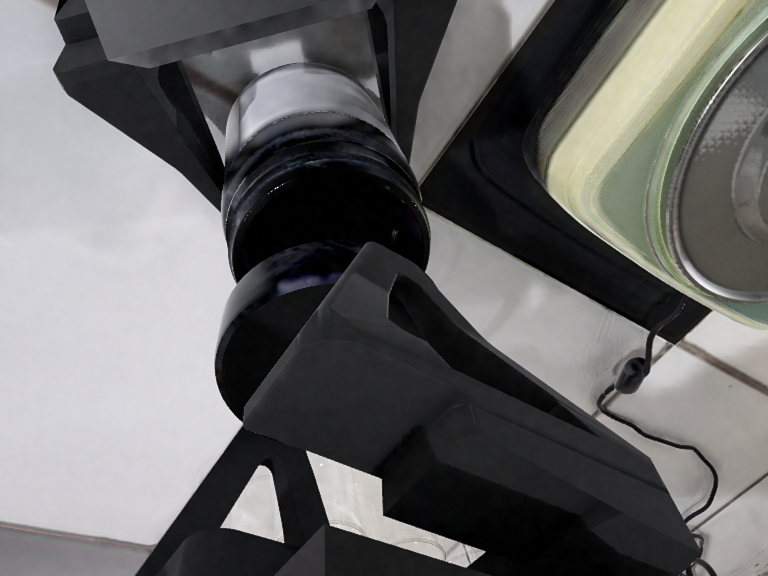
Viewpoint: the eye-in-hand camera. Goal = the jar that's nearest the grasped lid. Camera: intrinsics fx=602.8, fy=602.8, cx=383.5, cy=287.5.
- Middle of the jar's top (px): (334, 260)
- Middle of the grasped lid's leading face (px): (336, 334)
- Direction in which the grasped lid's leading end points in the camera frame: [-0.09, -0.58, 0.81]
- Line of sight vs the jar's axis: 34 degrees
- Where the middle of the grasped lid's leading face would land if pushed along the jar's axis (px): (330, 309)
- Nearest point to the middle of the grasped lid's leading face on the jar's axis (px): (340, 284)
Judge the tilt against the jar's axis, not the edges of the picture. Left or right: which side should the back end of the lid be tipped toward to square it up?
Right
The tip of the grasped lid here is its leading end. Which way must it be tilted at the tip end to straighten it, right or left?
left
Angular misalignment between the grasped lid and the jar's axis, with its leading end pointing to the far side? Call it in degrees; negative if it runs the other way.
1
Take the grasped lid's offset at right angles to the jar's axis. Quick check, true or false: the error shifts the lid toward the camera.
False
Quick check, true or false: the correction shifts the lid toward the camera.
True
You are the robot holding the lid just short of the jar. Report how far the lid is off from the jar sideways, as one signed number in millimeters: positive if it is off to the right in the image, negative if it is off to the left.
-4.1 mm
